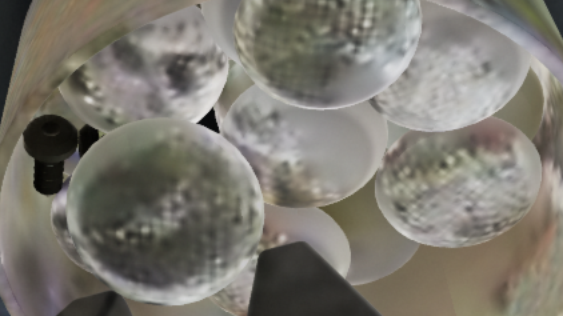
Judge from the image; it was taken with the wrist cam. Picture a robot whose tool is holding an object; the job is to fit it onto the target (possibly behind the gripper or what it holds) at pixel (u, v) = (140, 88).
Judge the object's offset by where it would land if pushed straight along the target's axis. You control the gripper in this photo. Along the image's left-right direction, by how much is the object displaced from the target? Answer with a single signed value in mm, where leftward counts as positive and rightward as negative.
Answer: -2.1 mm

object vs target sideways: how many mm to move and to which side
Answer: 2.1 mm, left

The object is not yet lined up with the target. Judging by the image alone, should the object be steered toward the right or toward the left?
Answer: Toward the left

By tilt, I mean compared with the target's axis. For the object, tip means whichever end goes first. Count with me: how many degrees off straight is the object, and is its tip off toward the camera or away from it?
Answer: 20.9 degrees, away from the camera.

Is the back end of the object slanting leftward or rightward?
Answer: It slants leftward.
